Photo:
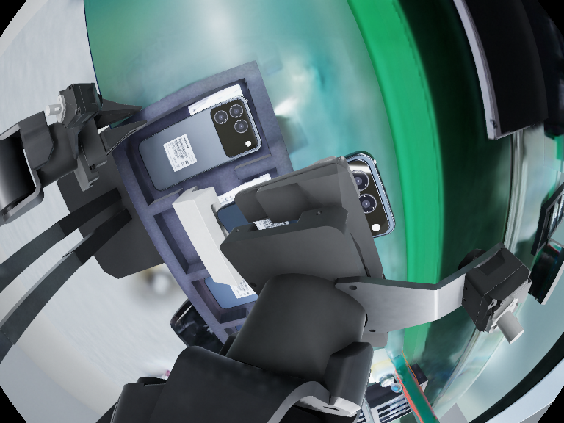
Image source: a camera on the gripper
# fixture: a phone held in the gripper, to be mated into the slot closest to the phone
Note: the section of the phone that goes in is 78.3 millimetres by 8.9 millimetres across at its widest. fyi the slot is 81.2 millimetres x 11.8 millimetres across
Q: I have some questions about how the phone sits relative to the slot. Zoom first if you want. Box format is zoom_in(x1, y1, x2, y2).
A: zoom_in(140, 90, 420, 370)
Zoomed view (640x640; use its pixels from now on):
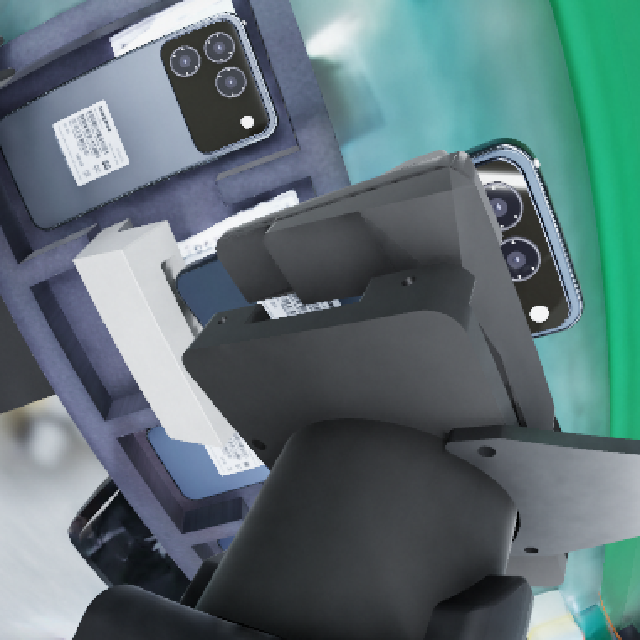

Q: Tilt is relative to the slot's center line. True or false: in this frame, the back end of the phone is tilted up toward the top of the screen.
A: True

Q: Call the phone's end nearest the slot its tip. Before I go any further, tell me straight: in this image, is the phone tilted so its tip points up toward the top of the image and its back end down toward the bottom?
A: No

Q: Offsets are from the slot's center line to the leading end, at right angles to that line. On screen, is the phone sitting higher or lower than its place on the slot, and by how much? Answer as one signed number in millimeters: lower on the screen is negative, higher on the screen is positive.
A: -4.7 mm

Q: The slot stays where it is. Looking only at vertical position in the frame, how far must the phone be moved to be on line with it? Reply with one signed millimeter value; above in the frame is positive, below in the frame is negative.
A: +4.7 mm

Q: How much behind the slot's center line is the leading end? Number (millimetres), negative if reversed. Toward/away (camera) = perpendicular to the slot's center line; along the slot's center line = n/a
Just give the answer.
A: -5.0

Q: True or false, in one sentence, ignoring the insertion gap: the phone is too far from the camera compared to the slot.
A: False, it is not too far from the camera.

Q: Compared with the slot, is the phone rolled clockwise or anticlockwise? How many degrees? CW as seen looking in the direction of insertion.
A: anticlockwise, 6°

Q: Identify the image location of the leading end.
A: (217, 339)

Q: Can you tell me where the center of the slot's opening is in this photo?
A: (200, 329)

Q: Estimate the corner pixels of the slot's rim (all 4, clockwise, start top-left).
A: (159, 264), (174, 253), (237, 386), (225, 399)

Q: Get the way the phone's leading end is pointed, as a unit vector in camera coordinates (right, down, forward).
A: [-0.82, 0.28, 0.50]

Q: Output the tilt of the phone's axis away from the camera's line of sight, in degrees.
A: 47°

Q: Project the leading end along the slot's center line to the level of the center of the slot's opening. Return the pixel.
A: (193, 339)

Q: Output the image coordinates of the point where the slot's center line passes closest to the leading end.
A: (224, 329)
